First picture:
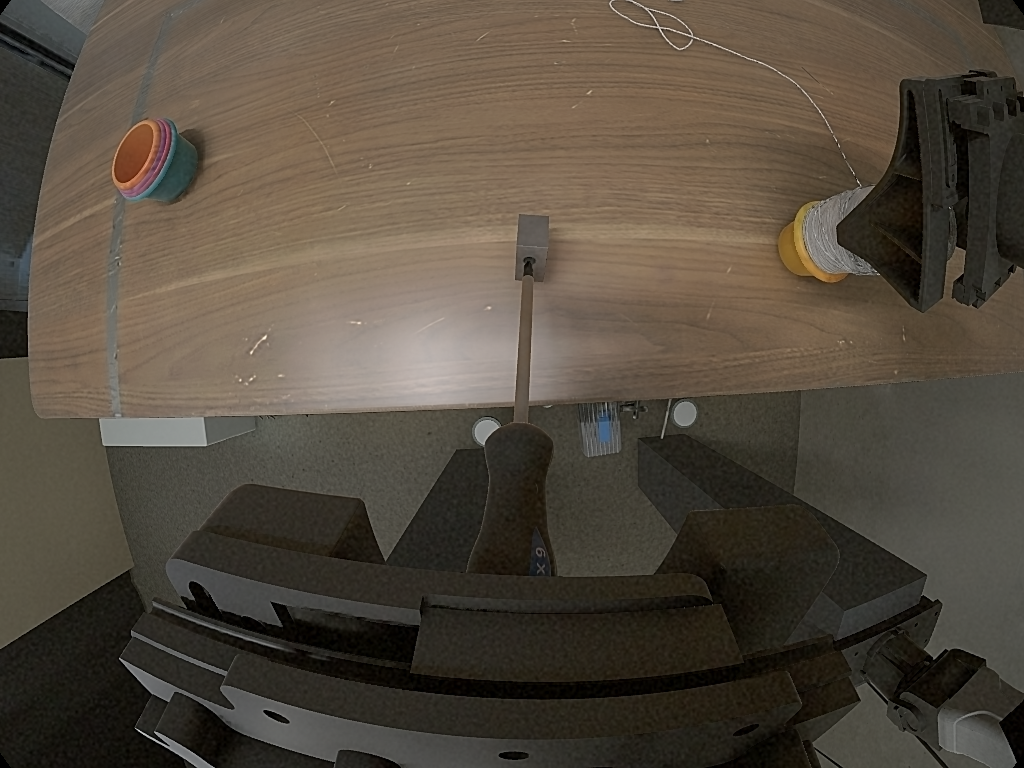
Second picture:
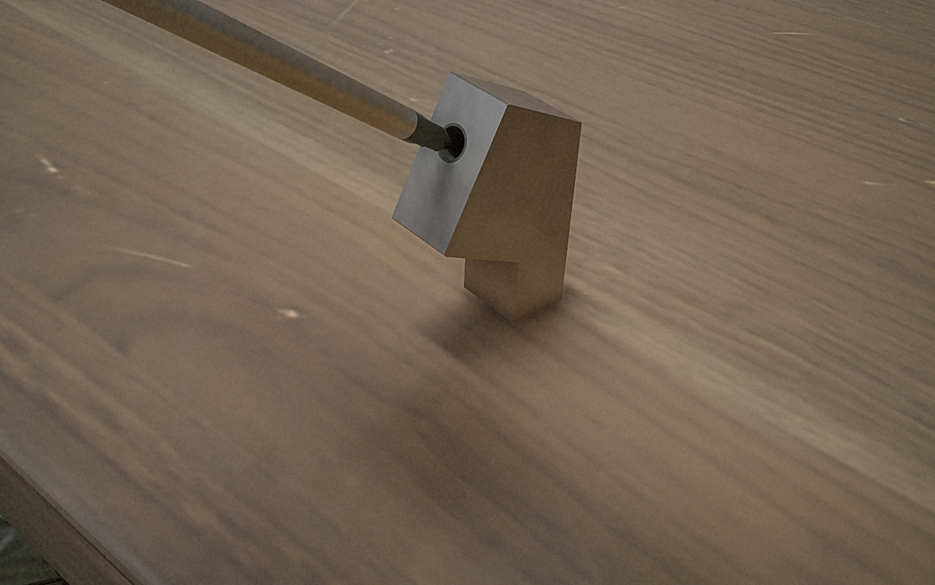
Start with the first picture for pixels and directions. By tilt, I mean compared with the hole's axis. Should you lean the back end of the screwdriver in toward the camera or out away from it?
away
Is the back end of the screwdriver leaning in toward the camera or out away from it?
toward
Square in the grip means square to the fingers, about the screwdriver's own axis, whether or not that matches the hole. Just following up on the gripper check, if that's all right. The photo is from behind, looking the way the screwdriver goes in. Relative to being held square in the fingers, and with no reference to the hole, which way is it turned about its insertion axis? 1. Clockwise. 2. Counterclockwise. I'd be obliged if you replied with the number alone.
2
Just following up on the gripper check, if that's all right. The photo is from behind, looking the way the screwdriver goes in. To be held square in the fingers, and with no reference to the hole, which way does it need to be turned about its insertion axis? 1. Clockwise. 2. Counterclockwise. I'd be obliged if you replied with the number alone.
1
